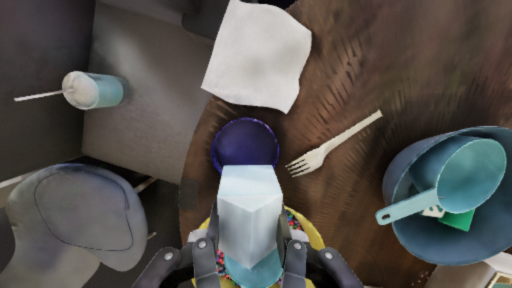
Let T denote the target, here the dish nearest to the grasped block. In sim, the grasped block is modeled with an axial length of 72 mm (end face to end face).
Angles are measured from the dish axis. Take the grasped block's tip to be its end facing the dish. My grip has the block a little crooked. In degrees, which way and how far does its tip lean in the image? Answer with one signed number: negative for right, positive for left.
7°

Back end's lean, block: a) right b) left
a

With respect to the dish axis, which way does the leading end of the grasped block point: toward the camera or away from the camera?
Toward

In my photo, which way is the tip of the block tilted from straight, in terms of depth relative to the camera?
Toward the camera

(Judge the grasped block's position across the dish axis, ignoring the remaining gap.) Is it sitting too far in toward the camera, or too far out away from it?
Too far out away from it

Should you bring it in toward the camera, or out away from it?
In toward the camera

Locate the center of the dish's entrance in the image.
[244, 152]

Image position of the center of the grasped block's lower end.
[247, 187]

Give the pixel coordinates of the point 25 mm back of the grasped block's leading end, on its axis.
[248, 201]

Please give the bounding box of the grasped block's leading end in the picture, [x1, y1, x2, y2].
[223, 164, 272, 208]

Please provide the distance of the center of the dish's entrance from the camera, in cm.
26.8 cm

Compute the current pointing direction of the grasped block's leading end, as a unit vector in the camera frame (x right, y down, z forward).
[-0.10, -0.33, 0.94]

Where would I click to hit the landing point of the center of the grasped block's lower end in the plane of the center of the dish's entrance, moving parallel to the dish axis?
[250, 164]
